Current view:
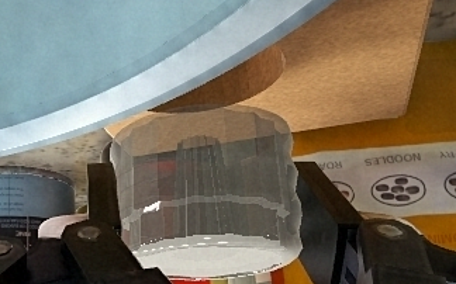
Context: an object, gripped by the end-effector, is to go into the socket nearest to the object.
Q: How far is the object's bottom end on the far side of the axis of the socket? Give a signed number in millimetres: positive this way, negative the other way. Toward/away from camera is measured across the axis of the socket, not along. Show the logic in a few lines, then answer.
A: Leading end at (198, 142), socket at (192, 77)
Gap along the axis ≈ 19.5 mm
Pushed straight in, it lands at (192, 81)
Its miss has a component of 4.2 px further from the camera
Scale that way ≈ 1.55 px/mm
Offset = 4.2 / 1.55 = 2.7 mm
So: +2.7
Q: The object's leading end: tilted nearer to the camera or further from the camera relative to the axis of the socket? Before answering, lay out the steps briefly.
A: If it were straight, the object would be seen about 69° from end-on
It's seen about 67° from end-on
Its tail end leans 69 - 67 = 2° nearer to the camera, so its leading end points further from the camera
So: Further
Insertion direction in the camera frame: [-0.02, -0.93, 0.37]
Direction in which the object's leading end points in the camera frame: [0.00, -0.92, 0.40]
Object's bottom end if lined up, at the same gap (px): (198, 139)
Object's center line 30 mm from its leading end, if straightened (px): (208, 247)
